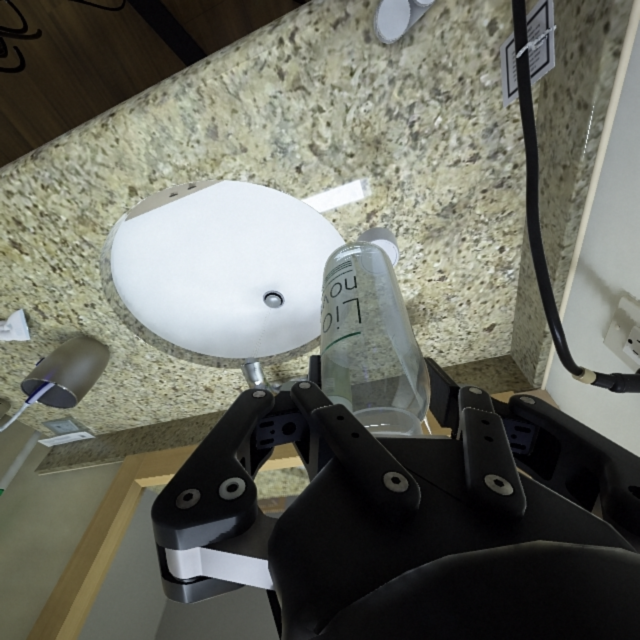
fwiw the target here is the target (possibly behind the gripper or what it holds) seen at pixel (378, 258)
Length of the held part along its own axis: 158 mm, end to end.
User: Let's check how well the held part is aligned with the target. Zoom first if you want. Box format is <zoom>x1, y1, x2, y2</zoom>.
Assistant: <zoom>260, 210, 440, 390</zoom>
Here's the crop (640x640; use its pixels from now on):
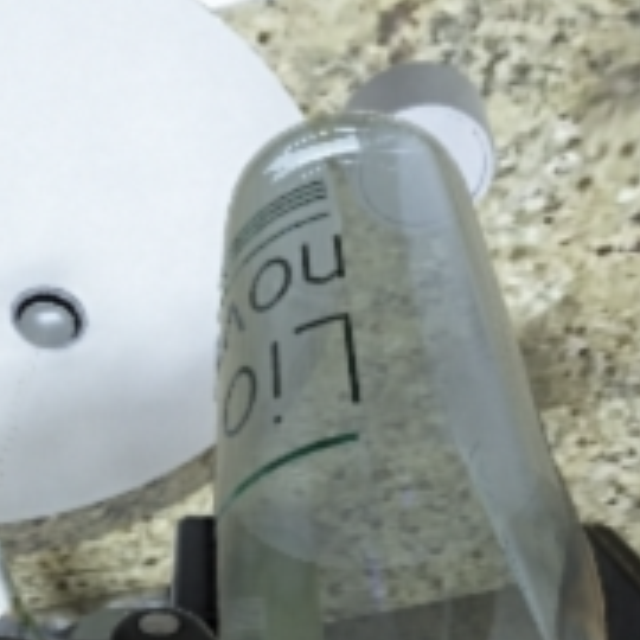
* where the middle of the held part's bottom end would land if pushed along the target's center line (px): (343, 202)
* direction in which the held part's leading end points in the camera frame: [0.02, -0.71, 0.71]
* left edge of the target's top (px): (351, 190)

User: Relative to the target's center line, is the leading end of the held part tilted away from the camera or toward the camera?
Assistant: toward
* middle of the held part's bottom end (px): (345, 213)
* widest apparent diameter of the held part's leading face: 238 px
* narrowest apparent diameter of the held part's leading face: 193 px
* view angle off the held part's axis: 36 degrees
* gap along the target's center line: 4.9 mm
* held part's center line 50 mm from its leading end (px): (365, 361)
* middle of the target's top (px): (422, 171)

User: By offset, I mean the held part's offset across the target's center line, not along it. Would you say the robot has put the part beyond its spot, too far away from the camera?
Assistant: Yes

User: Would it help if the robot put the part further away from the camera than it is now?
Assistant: No
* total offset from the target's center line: 19.4 mm
